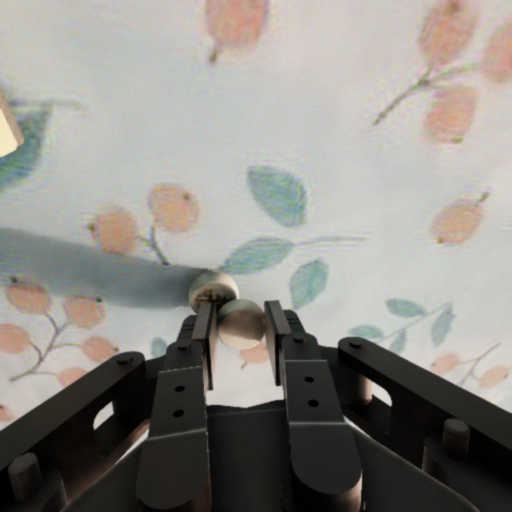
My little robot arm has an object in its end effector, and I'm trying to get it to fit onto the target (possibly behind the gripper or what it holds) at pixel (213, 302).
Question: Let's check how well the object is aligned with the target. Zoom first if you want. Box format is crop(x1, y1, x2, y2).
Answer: crop(170, 240, 330, 400)
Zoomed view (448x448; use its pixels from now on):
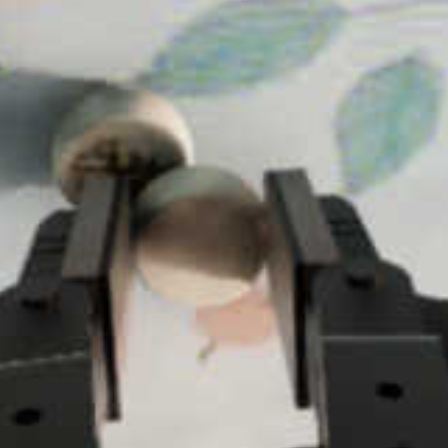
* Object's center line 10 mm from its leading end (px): (199, 253)
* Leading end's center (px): (197, 219)
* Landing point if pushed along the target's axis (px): (197, 211)
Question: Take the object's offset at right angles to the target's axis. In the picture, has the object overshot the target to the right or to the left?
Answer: It has overshot to the right.
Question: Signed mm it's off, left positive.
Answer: -13.5 mm
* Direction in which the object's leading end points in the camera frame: [-0.07, -0.41, 0.91]
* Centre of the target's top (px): (122, 174)
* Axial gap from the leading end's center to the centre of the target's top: 2.1 mm
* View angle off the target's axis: 38°
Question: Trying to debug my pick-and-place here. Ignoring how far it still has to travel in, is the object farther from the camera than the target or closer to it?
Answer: Farther
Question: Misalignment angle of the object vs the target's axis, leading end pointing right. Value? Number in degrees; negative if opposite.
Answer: 0
